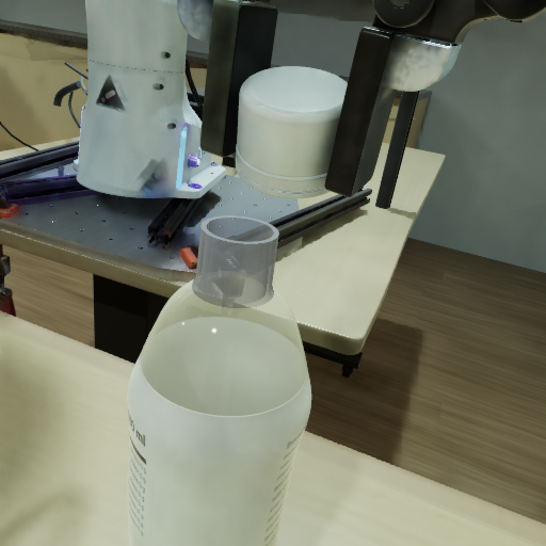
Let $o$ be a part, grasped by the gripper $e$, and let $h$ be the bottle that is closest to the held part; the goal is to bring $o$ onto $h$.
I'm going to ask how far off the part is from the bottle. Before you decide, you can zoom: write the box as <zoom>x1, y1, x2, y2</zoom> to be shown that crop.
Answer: <zoom>140, 0, 480, 340</zoom>
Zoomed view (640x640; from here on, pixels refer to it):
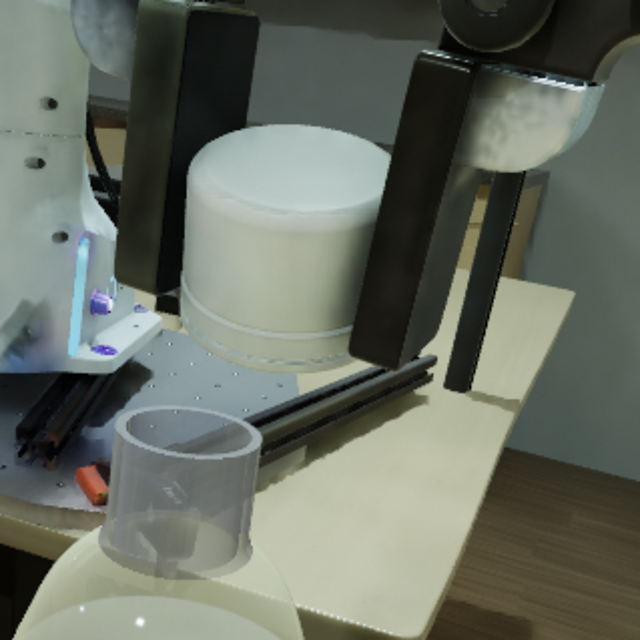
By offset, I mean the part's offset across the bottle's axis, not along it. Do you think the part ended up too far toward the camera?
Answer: Yes
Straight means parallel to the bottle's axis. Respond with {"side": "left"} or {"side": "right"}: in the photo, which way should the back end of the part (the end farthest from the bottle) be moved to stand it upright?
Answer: {"side": "right"}
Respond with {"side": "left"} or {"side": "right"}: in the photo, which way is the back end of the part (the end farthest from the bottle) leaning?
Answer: {"side": "left"}
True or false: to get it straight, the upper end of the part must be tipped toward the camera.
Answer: False
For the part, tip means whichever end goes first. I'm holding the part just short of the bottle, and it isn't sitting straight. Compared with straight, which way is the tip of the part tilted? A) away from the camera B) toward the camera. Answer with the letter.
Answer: A
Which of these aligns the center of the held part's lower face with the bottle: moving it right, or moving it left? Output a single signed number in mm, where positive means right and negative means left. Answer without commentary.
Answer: -12.6
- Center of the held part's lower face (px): (284,314)
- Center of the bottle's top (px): (190,429)
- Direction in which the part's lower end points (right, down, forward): [-0.04, 0.70, 0.71]
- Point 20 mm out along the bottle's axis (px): (203,312)
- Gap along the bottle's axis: 22.9 mm
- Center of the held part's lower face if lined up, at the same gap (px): (205,294)
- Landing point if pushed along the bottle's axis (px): (263,454)
